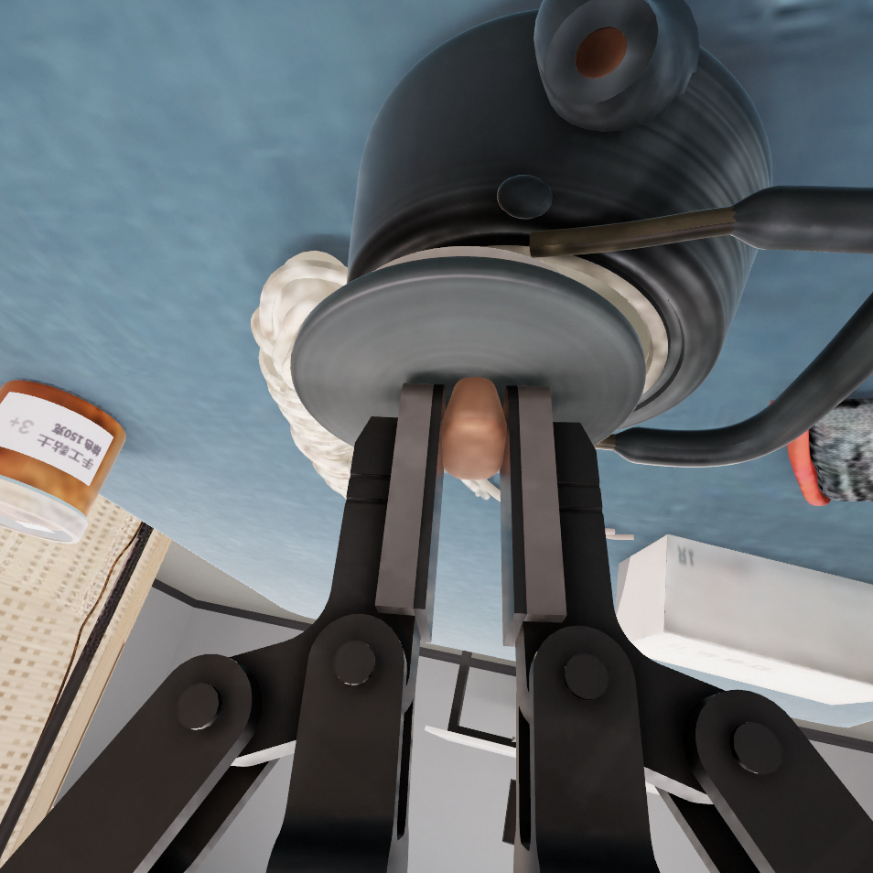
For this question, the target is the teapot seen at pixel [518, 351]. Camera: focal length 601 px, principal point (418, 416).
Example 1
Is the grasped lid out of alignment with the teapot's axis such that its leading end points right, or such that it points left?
Left
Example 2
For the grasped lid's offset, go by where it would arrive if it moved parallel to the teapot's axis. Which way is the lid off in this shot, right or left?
It's off to the left.
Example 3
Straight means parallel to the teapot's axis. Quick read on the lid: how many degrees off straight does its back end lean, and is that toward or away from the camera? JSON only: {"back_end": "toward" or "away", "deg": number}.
{"back_end": "toward", "deg": 2.3}
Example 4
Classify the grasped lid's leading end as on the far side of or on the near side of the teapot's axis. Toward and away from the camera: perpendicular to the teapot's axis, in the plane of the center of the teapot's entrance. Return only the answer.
Near side
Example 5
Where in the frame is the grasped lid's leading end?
(465, 342)
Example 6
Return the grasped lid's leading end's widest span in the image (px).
260
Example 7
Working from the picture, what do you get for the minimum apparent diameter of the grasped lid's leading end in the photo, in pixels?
165
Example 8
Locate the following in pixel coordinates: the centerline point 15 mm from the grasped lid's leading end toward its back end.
(462, 409)
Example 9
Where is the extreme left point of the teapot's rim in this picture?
(398, 326)
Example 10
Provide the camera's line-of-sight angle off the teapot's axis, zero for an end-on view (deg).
53.3
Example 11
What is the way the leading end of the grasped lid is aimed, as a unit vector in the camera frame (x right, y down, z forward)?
[0.07, -0.85, 0.52]
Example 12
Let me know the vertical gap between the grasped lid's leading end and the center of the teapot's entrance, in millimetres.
11
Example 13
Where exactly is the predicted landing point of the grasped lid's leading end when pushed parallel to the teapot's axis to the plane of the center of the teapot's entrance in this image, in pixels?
(475, 299)
